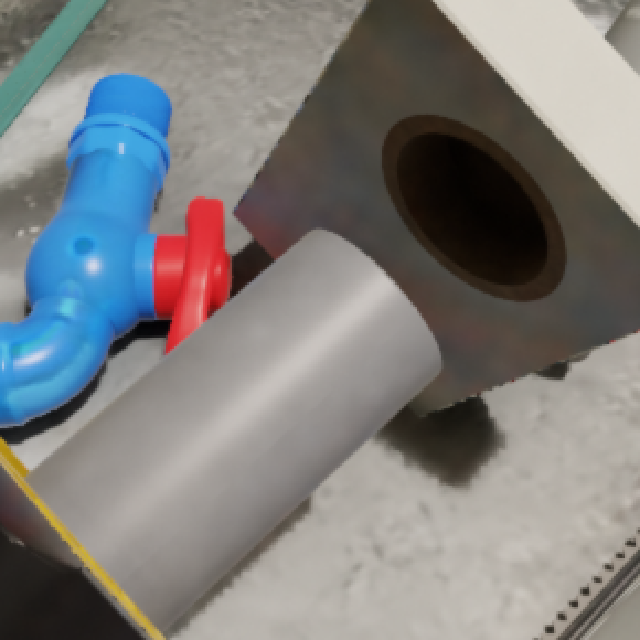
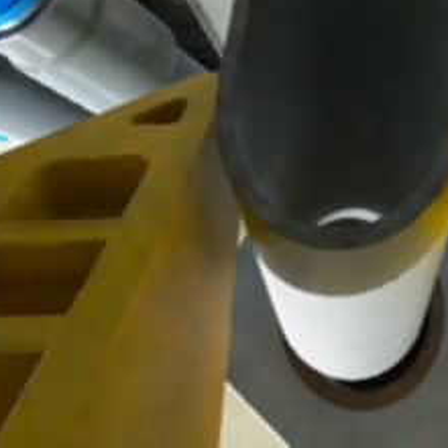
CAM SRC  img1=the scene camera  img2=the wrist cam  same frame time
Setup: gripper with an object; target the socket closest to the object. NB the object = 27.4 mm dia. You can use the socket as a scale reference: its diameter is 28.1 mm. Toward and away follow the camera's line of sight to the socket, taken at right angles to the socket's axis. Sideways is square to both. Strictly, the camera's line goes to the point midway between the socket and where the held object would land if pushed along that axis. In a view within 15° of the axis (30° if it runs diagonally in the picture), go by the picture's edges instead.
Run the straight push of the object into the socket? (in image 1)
Not yet. Swing the object's back end 9° toward the viewer, pivoting on its leading end. Move the object 1 mm toward the viewer. Then push it straight in.
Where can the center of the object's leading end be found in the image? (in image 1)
(373, 302)
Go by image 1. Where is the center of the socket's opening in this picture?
(468, 212)
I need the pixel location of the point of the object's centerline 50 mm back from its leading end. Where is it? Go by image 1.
(103, 544)
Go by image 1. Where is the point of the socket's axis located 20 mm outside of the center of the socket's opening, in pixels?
(381, 294)
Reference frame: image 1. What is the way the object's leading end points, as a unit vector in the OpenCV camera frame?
[0.73, -0.64, 0.22]
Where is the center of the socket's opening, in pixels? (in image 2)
(360, 305)
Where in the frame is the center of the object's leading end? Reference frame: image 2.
(350, 288)
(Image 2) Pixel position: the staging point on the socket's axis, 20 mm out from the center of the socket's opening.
(348, 294)
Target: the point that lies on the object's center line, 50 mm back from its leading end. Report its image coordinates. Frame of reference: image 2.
(348, 190)
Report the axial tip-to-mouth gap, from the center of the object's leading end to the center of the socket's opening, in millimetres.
21 mm
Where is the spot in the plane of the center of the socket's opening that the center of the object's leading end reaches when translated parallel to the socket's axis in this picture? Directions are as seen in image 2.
(363, 300)
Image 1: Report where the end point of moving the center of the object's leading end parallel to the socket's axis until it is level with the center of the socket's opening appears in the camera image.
(466, 215)
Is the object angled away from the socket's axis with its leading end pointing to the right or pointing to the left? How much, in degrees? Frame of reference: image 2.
left, 7°
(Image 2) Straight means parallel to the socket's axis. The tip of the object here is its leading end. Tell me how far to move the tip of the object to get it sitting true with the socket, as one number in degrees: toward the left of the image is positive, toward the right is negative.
-7°
